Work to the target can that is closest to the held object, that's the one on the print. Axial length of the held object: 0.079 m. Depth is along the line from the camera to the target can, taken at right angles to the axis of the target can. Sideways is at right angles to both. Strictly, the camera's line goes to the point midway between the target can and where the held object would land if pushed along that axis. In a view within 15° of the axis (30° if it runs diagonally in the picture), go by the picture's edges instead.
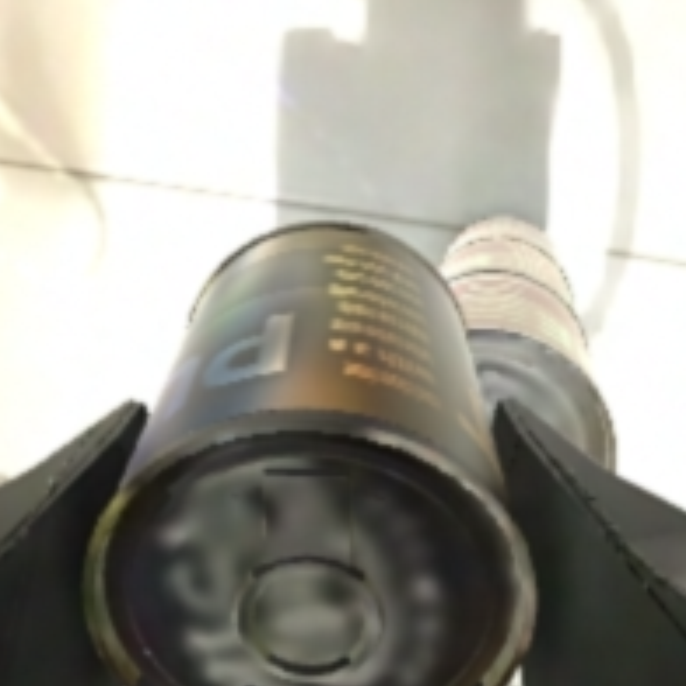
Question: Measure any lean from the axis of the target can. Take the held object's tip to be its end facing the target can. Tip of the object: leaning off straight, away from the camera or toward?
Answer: Toward

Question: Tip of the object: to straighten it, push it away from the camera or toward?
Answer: Away

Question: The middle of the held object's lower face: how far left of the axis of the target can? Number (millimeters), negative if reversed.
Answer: 35.3

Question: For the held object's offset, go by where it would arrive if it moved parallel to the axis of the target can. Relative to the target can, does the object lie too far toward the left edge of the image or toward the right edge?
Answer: It lies too far toward the left edge.

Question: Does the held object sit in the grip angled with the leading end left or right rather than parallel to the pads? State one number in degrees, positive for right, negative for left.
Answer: 0

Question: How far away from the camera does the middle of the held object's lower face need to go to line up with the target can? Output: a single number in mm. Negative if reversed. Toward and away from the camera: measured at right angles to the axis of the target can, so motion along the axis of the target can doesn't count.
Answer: 10.5

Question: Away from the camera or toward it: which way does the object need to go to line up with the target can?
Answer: away

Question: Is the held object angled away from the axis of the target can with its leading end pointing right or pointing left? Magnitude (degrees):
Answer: Left, 12°

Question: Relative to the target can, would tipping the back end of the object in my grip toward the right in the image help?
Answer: No

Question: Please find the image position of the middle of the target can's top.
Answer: (482, 461)

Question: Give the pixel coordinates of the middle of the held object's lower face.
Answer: (326, 357)

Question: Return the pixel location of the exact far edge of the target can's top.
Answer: (432, 573)

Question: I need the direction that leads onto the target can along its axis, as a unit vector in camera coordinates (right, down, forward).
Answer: [0.16, -0.13, 0.98]

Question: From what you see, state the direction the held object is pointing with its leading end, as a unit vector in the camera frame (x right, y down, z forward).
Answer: [-0.01, -0.31, 0.95]

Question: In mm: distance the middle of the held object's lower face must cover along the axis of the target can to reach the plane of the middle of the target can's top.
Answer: 8.3 mm

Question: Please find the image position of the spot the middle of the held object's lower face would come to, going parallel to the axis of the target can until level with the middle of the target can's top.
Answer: (335, 347)
